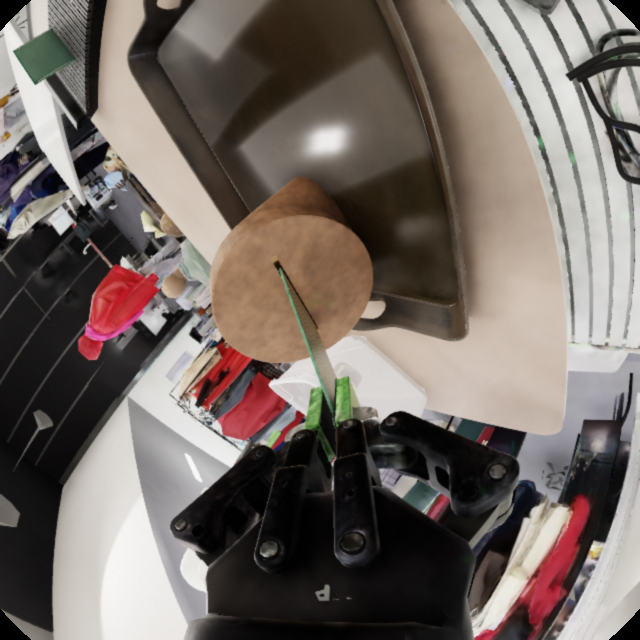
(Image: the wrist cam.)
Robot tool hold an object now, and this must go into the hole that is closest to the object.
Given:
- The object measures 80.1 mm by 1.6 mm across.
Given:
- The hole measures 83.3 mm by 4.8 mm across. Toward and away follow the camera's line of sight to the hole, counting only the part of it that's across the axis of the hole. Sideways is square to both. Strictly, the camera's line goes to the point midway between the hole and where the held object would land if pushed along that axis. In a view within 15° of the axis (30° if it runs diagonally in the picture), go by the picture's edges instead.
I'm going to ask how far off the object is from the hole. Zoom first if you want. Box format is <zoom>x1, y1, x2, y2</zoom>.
<zoom>170, 210, 370, 410</zoom>
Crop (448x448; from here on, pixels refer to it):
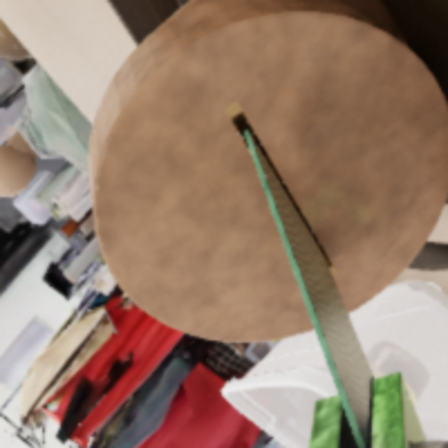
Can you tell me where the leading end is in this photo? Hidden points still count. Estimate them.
(289, 203)
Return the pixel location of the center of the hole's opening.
(286, 199)
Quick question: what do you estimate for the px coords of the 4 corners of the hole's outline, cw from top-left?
(230, 119), (242, 111), (333, 265), (323, 271)
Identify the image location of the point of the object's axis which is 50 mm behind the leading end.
(330, 308)
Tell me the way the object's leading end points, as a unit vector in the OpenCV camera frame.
[-0.31, -0.72, 0.62]
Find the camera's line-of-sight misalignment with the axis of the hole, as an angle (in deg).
36°
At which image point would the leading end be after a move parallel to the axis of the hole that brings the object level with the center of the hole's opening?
(283, 193)
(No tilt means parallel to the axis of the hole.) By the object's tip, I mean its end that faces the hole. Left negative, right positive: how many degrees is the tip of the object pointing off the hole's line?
7°
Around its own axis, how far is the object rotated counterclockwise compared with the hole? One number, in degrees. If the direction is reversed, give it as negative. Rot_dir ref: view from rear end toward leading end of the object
-1
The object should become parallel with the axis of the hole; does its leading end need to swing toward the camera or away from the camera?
away
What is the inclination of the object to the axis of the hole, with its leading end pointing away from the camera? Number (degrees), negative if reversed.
-10
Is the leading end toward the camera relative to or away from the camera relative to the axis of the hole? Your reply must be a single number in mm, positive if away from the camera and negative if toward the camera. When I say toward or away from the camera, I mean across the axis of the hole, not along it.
-3.0
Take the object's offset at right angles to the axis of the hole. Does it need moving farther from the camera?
Yes.
